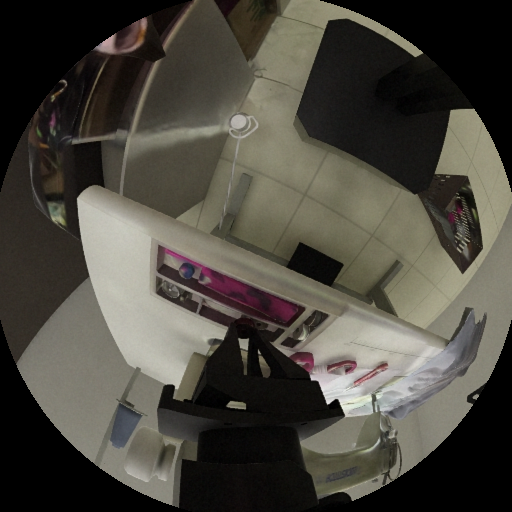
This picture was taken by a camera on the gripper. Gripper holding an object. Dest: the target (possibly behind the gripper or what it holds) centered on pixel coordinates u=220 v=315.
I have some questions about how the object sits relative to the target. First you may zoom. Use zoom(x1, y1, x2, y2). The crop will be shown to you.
zoom(150, 240, 350, 440)
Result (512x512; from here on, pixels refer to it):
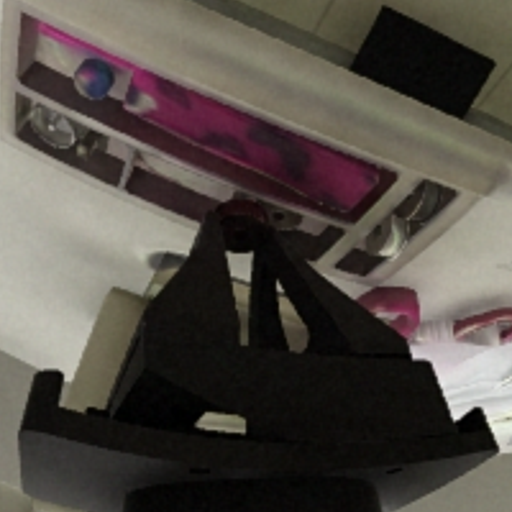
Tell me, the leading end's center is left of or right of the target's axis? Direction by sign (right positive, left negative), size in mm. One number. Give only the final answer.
24.6
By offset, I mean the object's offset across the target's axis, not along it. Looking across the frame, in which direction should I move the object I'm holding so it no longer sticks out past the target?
To the left.
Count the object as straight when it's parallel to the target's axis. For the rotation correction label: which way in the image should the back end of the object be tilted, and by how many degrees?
Left, 8°
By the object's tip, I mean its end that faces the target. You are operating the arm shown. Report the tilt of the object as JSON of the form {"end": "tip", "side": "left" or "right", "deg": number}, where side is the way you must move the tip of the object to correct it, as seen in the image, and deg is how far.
{"end": "tip", "side": "right", "deg": 8}
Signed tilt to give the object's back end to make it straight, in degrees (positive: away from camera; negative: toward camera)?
+10°
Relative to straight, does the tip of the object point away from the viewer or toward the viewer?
away
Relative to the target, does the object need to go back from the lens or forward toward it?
Back from the lens, 8.4 mm.
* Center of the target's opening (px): (179, 192)
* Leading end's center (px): (240, 218)
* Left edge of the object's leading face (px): (212, 213)
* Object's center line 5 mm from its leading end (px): (240, 228)
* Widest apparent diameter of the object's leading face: 56 px
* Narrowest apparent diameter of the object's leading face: 38 px
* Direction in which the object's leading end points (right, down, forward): [-0.05, -0.40, 0.92]
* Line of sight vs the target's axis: 53 deg
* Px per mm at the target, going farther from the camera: 1.5
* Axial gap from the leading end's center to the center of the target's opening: 9.7 mm
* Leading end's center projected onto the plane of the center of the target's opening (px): (244, 198)
